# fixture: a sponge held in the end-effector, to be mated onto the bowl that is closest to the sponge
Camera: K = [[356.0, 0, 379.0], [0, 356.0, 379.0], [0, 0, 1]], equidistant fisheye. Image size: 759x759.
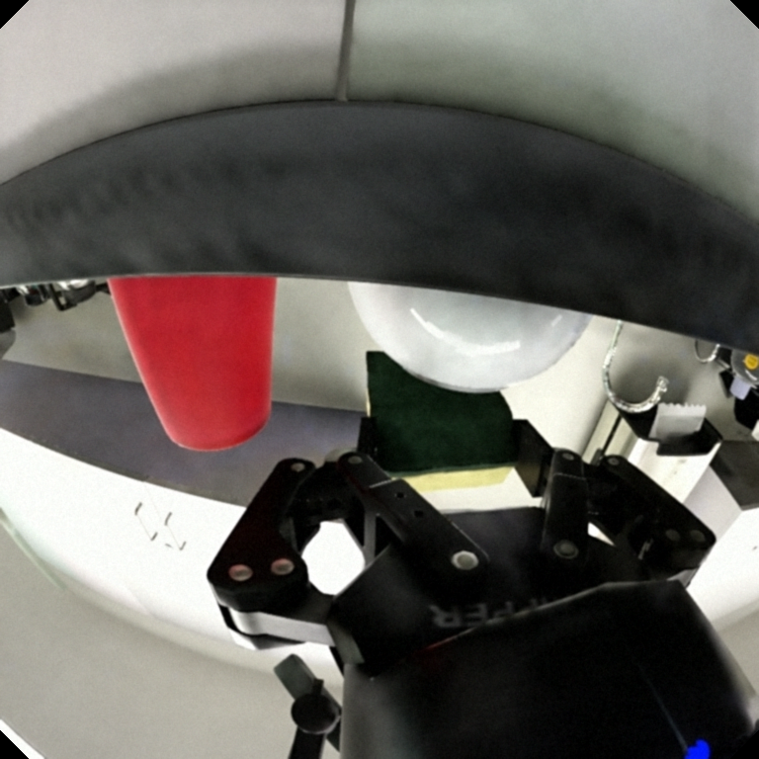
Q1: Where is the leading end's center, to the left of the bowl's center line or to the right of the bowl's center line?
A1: Left

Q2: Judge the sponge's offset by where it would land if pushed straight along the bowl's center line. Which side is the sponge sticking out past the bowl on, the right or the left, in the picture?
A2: left

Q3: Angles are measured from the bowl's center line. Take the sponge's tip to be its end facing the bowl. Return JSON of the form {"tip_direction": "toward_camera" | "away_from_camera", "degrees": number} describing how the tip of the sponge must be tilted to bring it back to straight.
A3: {"tip_direction": "away_from_camera", "degrees": 16.1}

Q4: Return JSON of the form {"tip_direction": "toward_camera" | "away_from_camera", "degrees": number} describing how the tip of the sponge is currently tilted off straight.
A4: {"tip_direction": "toward_camera", "degrees": 16.1}

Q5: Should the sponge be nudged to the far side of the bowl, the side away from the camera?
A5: Yes

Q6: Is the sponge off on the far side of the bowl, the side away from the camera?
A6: No

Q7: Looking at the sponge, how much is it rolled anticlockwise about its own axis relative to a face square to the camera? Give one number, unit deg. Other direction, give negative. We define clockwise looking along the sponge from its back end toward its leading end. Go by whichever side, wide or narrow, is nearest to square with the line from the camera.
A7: -21.3
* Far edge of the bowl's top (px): (461, 336)
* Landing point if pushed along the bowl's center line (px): (446, 365)
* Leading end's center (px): (440, 399)

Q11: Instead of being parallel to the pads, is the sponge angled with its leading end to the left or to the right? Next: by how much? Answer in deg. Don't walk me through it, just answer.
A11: Right, 1.4°
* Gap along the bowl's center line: 18.7 mm
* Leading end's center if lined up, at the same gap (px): (451, 391)
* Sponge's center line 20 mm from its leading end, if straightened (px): (434, 431)
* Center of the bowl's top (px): (457, 359)
